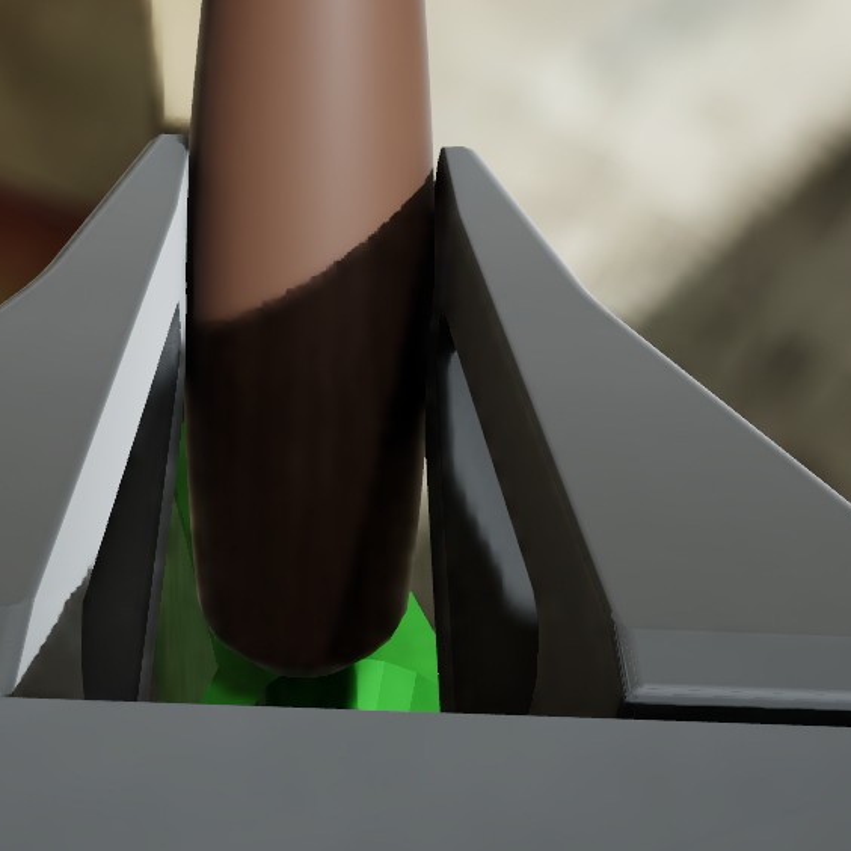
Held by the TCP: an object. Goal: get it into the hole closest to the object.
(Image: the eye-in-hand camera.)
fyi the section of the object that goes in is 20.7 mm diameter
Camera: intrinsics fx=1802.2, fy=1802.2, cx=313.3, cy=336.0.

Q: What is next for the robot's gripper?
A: Swing the object's rear end 5.9° right, pivoting on its leading end. Move the object 7.4 mm right and 3.4 mm to the near side. Then push it straight in.
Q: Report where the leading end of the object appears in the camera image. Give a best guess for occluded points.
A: (302, 638)
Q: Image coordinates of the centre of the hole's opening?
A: (365, 731)
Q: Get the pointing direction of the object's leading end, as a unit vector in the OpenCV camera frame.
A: [-0.02, 0.88, 0.47]
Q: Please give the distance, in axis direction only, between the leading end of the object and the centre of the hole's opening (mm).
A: 7.2 mm
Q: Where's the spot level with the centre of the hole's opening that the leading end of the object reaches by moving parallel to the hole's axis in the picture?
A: (293, 695)
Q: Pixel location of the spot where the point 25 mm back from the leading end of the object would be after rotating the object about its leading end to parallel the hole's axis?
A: (334, 420)
